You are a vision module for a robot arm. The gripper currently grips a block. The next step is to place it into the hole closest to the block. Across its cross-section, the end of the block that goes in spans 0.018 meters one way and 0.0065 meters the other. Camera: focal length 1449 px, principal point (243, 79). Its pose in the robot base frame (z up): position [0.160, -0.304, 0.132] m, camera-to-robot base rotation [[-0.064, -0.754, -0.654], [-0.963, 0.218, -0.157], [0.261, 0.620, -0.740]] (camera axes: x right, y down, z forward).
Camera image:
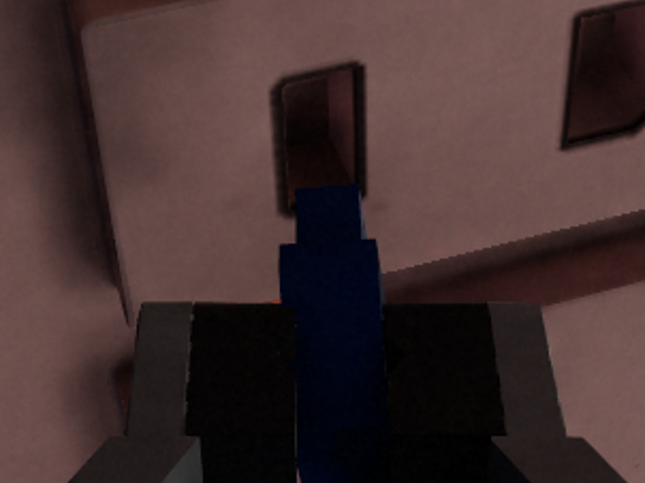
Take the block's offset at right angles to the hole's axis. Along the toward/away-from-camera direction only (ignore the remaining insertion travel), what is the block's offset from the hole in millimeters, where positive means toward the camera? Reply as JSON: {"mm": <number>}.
{"mm": 4}

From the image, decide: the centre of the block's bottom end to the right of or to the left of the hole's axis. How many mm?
3 mm left

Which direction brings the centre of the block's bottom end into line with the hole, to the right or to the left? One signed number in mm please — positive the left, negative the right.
-3

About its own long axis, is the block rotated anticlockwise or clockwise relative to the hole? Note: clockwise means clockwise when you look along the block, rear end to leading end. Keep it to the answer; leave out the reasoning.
Anticlockwise

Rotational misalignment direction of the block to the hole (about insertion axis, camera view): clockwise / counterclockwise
counterclockwise

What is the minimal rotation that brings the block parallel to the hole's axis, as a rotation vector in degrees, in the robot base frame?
[16, 0, 0]

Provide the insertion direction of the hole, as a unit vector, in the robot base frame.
[0.00, 0.00, -1.00]

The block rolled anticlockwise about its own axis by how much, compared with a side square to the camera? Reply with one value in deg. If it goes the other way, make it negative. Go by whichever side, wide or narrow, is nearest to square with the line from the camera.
+6

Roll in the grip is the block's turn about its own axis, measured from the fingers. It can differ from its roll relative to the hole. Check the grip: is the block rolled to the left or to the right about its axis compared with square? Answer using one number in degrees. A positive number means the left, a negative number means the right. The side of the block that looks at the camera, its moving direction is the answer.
+7

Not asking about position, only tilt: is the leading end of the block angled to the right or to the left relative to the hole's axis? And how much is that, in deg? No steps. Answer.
16 degrees right

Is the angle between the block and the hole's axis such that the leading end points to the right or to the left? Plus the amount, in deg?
16 degrees right

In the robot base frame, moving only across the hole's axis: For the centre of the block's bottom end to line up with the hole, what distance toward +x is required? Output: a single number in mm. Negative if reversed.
-3
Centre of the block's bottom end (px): (337, 245)
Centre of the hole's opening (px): (321, 142)
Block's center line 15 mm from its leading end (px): (341, 362)
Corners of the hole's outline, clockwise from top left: (282, 85), (356, 68), (358, 195), (290, 212)
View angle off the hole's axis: 46 degrees
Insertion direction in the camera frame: [-0.26, -0.62, 0.74]
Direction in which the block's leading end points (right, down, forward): [0.02, -0.66, 0.75]
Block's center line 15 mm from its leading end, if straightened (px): (385, 355)
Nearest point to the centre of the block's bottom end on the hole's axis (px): (374, 257)
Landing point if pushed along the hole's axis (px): (286, 130)
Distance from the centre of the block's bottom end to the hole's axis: 5 mm
